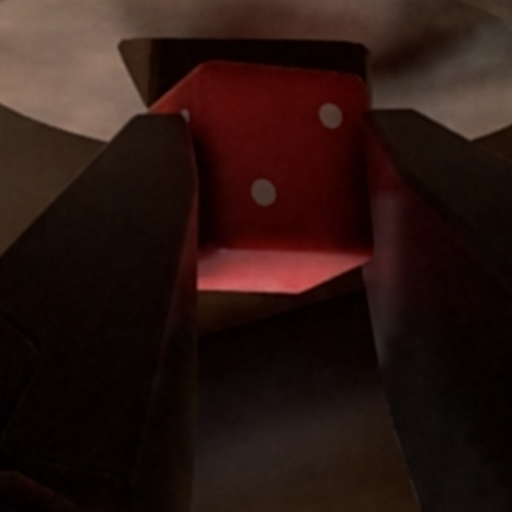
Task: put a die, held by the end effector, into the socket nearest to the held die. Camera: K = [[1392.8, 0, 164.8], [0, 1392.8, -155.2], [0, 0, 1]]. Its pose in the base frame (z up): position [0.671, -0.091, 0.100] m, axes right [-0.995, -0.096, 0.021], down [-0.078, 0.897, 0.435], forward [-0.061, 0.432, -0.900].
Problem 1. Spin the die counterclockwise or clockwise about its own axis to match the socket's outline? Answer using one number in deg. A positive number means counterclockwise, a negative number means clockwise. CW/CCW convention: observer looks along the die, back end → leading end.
+29.4
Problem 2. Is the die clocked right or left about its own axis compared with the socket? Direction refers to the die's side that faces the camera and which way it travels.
right
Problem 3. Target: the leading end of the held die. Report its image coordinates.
(250,90)
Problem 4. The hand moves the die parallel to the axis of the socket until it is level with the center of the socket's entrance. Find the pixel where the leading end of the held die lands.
(250,79)
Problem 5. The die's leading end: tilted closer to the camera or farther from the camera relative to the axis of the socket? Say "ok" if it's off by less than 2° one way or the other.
ok
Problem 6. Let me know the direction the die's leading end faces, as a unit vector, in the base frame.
[0.08, -0.57, -0.82]
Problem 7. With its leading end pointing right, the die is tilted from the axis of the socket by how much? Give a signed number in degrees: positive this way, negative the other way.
-6.2
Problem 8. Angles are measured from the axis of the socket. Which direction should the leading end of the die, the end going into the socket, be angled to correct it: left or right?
right
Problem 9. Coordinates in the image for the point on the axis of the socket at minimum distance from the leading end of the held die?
(249,92)
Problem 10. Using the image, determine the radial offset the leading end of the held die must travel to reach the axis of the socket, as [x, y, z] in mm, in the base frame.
[-0.1, 0.4, -0.3]
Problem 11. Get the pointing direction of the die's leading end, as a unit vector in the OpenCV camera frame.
[-0.04, -0.87, 0.48]
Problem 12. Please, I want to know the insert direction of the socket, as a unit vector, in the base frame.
[-0.02, -0.60, -0.80]
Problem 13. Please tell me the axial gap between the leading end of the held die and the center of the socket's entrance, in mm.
0.9 mm
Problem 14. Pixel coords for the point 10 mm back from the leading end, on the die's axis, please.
(259,218)
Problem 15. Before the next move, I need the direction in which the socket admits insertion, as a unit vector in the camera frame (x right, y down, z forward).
[0.06, -0.88, 0.47]
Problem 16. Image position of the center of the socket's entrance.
(250,81)
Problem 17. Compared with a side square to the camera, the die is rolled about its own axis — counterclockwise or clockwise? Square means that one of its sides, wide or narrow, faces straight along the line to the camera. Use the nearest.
clockwise
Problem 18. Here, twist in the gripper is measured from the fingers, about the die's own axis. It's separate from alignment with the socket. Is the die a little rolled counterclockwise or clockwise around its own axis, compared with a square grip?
clockwise
